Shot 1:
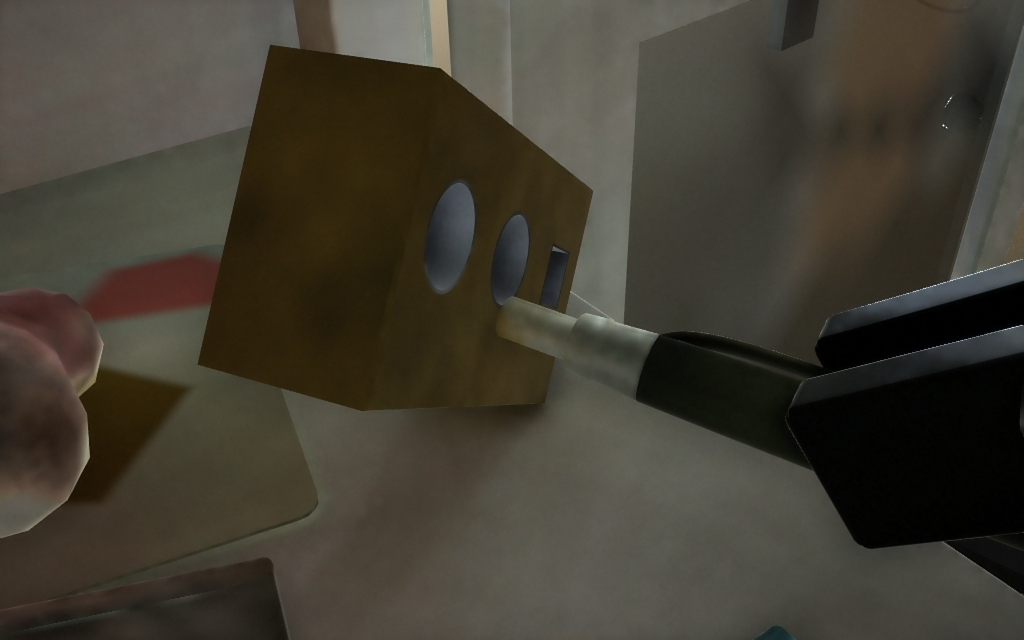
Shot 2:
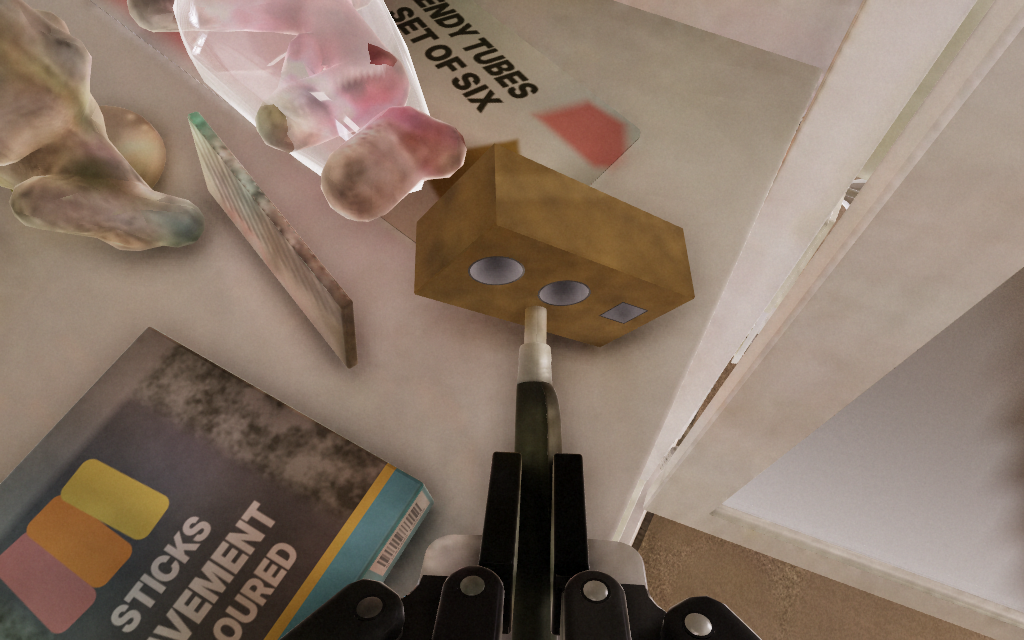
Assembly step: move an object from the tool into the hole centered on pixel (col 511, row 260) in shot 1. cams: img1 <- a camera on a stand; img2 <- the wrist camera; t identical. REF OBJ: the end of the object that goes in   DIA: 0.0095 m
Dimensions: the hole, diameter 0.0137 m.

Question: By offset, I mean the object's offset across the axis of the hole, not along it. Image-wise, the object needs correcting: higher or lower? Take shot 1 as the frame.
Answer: Higher

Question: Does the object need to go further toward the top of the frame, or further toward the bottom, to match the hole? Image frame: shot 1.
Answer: Further toward the top

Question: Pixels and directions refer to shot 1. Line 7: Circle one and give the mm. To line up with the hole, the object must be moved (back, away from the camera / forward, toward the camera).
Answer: Back, away from the camera, 4.0 mm

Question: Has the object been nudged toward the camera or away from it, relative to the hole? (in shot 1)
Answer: Toward it

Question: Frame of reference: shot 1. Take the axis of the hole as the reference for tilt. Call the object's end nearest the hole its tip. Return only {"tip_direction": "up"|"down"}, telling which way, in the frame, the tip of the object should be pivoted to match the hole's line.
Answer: {"tip_direction": "down"}
